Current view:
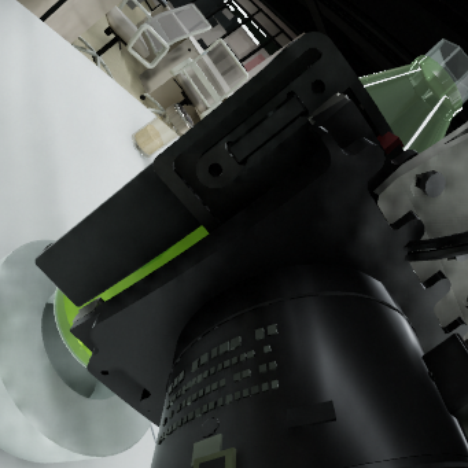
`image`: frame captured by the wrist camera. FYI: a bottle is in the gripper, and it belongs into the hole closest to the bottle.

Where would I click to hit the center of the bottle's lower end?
[97, 324]
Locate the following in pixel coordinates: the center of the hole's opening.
[88, 342]
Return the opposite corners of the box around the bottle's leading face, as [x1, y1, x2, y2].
[52, 275, 136, 378]
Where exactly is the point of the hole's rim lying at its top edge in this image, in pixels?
[64, 288]
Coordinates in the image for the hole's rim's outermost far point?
[119, 328]
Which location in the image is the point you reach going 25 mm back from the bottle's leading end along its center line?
[132, 305]
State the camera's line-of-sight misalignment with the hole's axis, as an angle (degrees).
50.6
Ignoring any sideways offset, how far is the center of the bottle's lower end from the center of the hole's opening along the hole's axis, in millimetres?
11 mm
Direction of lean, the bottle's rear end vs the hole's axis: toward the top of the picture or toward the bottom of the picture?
Up
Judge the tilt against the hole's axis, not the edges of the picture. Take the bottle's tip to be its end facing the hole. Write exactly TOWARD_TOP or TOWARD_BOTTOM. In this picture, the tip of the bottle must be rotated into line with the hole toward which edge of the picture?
TOWARD_TOP
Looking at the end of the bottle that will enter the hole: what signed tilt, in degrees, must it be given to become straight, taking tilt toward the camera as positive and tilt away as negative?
2.4°
